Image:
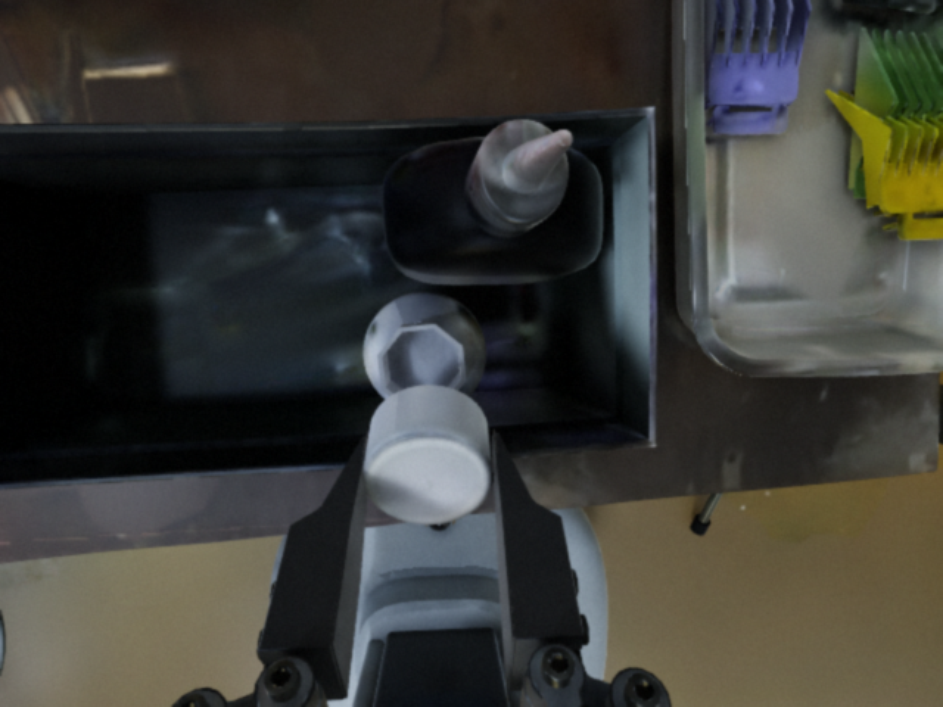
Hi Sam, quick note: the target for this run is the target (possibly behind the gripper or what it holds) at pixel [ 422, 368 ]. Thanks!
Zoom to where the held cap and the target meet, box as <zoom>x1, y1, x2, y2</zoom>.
<zoom>340, 250, 630, 540</zoom>
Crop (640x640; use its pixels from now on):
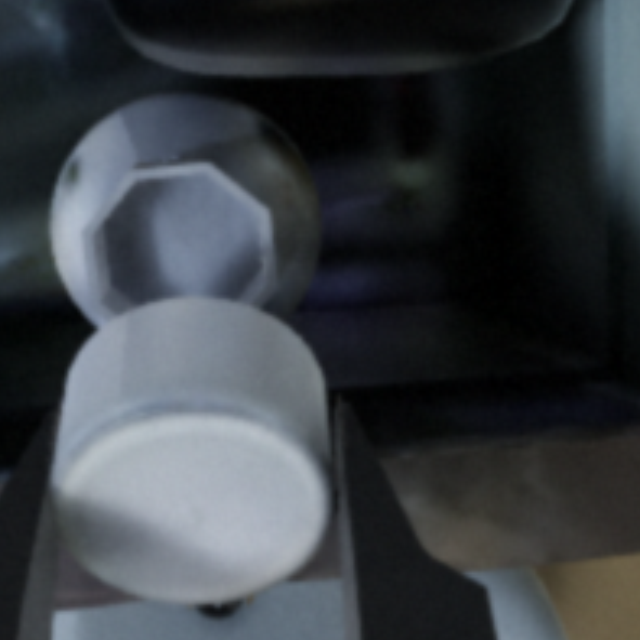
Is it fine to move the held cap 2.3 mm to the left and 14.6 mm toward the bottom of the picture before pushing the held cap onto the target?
Not yet. That move goes the wrong way. Swing the held cap's tail end 28° toward the top of the picture, pivoting on its leading end. Move the held cap 2.3 mm to the left and 14.6 mm toward the top of the picture. Then slide it straight on.
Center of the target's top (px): [181, 260]
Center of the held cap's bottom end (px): [197, 399]
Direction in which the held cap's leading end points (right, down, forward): [-0.06, -0.56, 0.82]
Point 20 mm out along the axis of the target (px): [177, 284]
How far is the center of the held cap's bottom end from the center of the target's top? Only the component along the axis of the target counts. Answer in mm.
Can't tell exactly when looking along the axis: roughly 15 to 33 mm. A side view would settle it.
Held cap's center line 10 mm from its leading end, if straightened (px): [196, 421]
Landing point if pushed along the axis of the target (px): [199, 366]
